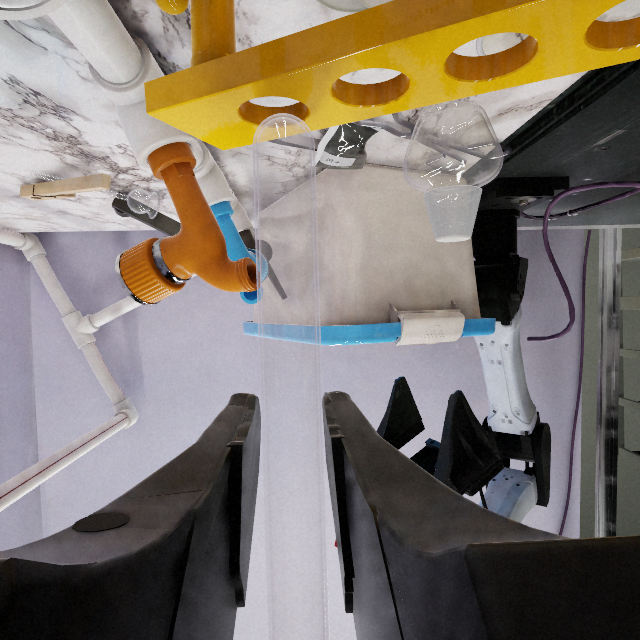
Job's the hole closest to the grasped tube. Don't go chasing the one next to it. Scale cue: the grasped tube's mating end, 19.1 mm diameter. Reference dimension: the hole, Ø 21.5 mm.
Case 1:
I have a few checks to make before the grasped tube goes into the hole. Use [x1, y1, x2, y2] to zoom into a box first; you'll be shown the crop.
[170, 80, 470, 380]
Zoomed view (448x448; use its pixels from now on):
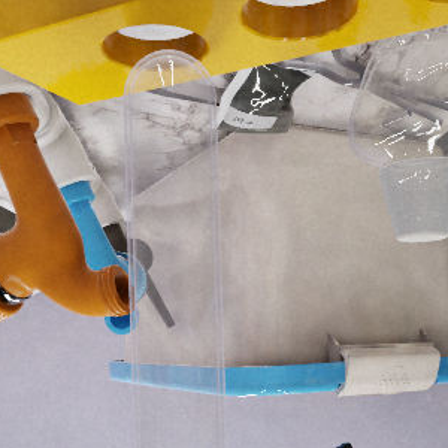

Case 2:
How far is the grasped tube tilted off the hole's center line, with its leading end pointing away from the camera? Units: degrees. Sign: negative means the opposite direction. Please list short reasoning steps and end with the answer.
If it were straight, the grasped tube would be seen about 67° from end-on
It's seen about 66° from end-on
Its back end leans 67 - 66 = 1° toward the camera, so its leading end points away from the camera
So: +1

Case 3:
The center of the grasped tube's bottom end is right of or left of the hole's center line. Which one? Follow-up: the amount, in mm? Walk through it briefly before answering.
Leading end at (168, 53), hole at (155, 49)
Gap along the axis ≈ 0.9 mm
Pushed straight in, it lands at (168, 49)
Its miss has a component of 13.2 px right
Scale that way ≈ 4.77 px/mm
Offset = 13.2 / 4.77 = 2.8 mm
So: 2.8 mm right

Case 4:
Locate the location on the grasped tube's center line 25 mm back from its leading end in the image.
(172, 172)

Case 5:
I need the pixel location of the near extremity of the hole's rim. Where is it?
(154, 25)

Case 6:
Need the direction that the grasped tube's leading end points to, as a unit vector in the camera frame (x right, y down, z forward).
[-0.03, -1.00, -0.01]
